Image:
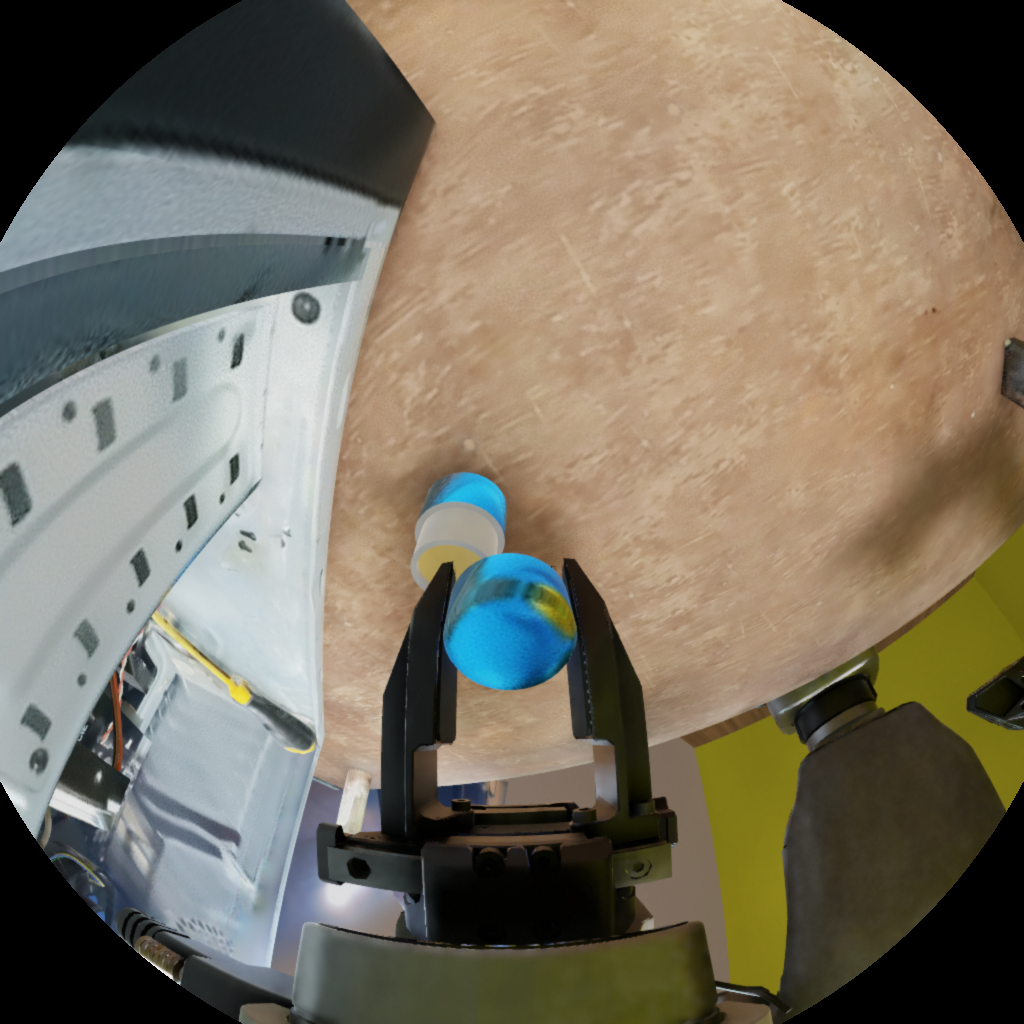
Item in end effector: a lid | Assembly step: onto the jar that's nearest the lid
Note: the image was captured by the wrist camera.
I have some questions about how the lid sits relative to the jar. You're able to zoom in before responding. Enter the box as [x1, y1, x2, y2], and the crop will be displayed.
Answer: [340, 430, 670, 760]
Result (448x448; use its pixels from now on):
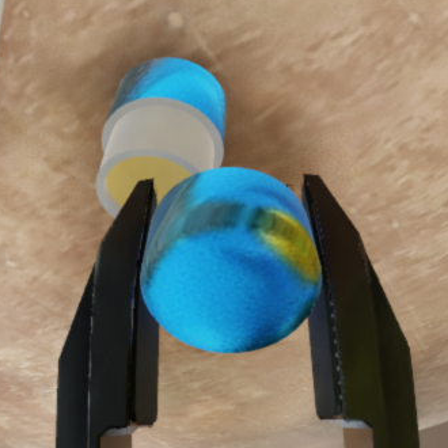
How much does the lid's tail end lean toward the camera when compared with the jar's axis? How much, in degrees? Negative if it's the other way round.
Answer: +15
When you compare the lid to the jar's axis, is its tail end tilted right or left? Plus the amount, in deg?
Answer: 1° right
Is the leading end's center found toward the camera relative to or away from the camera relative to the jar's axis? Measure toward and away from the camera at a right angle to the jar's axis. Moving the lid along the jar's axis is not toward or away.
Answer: toward
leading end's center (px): (229, 237)
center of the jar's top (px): (152, 194)
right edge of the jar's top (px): (210, 202)
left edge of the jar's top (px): (95, 185)
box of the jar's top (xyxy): [96, 149, 209, 233]
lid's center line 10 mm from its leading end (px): (230, 265)
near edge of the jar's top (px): (155, 149)
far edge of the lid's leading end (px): (219, 298)
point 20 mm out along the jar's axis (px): (138, 260)
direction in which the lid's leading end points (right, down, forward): [-0.02, -0.33, 0.94]
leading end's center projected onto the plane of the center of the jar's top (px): (232, 190)
